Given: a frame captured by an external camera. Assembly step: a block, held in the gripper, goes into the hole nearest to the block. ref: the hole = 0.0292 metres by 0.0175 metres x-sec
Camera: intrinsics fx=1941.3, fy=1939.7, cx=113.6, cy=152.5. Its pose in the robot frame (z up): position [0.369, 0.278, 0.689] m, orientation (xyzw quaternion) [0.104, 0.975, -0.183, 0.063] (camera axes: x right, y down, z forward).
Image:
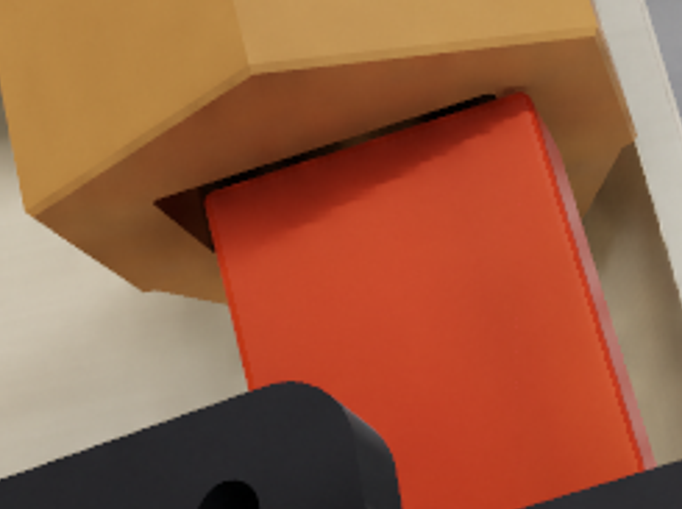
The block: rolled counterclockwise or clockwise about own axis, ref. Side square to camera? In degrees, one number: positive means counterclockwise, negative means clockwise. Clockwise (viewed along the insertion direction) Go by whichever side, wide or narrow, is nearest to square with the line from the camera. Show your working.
Across its leading end, its midline runs from [228, 217] to [543, 116]
Square to the camera, that would run from [223, 210] to [545, 124]
So it's rolled about 9° counterclockwise
Answer: 9
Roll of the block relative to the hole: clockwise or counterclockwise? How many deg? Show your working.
Across its leading end, its midline runs from [228, 217] to [543, 116]
Matched to the hole, that would run from [228, 216] to [543, 117]
So it's rolled about 0°
Answer: 0°
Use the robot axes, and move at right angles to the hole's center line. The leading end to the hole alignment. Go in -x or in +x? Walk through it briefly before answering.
Move right ≈ -3.3 mm, along [-1.00, -0.01, 0.04]
Move away from the camera ≈ 1.7 mm, along [-0.04, 0.00, -1.00]
x: -3.3 × -1.0 + 1.7 × -0.04 = 3.2 mm
Answer: +x
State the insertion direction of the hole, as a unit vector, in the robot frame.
[0.01, -1.00, 0.00]
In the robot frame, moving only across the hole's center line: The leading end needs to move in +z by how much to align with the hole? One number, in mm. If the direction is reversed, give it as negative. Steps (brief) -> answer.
Move right ≈ -3.3 mm, along [-1.00, -0.01, 0.04]
Move away from the camera ≈ 1.7 mm, along [-0.04, 0.00, -1.00]
z: -3.3 × 0.04 + 1.7 × -1.0 = -1.8 mm
Answer: -1.8
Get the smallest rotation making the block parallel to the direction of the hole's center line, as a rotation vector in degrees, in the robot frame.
[0, 0, 0]
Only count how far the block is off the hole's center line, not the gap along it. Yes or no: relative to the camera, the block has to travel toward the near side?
No
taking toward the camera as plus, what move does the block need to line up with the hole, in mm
-1.7 mm
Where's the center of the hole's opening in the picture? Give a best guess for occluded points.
[343, 178]
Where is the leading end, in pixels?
[382, 168]
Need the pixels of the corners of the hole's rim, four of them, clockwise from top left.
[149, 201], [493, 91], [528, 156], [214, 253]
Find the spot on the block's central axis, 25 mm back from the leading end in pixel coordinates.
[461, 458]
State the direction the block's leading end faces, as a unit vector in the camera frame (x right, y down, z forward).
[-0.20, -0.91, 0.36]
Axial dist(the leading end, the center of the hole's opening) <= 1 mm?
yes
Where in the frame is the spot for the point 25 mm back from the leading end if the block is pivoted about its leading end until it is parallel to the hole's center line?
[460, 457]
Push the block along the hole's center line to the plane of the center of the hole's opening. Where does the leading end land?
[380, 161]
